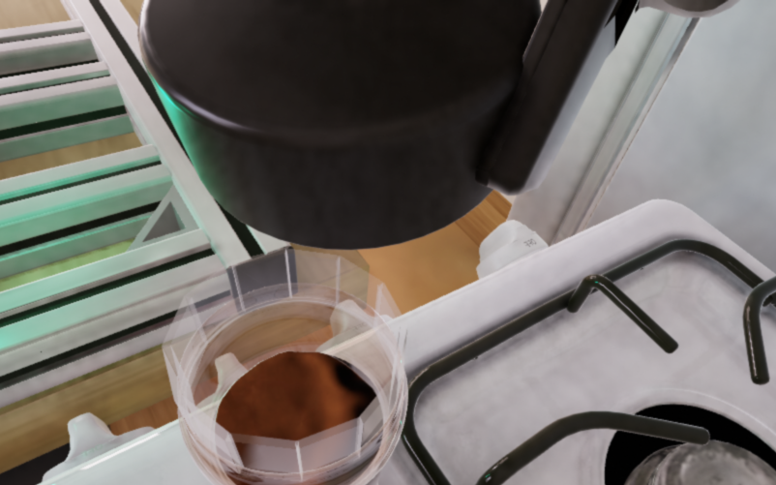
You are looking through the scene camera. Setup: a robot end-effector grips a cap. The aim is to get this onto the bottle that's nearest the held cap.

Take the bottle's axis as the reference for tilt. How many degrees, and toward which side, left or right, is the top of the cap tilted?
8 degrees, left
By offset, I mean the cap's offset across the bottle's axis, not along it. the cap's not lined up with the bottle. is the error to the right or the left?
to the right
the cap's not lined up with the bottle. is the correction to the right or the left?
to the left
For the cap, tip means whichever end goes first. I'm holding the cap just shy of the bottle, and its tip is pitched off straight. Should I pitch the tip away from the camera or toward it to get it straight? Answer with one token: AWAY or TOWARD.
TOWARD
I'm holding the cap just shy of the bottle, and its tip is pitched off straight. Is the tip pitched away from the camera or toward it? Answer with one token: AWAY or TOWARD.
AWAY
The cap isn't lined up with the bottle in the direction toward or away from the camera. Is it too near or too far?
Too far
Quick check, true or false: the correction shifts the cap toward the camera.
True
